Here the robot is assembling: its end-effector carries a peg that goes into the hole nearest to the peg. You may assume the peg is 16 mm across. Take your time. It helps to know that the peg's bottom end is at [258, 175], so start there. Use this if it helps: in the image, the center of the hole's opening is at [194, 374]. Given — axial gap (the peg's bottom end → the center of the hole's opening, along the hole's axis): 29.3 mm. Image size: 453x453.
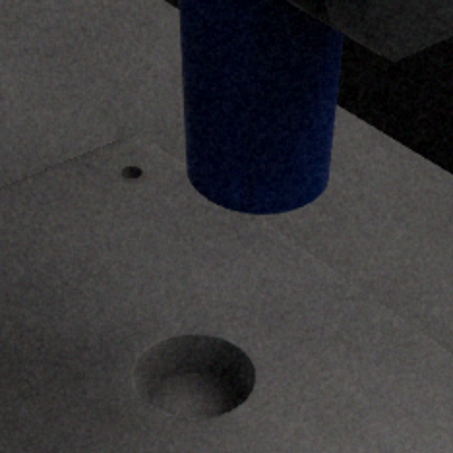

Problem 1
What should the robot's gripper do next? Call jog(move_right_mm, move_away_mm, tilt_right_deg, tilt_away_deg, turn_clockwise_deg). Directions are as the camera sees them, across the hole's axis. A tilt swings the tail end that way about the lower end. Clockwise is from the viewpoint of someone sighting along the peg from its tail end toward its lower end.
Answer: jog(-8.5, 0.2, 0, 0, 0)
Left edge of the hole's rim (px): [132, 374]
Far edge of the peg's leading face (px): [255, 135]
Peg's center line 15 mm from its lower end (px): [262, 25]
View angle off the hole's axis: 48.2°
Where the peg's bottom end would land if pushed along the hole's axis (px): [253, 375]
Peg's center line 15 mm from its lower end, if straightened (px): [261, 25]
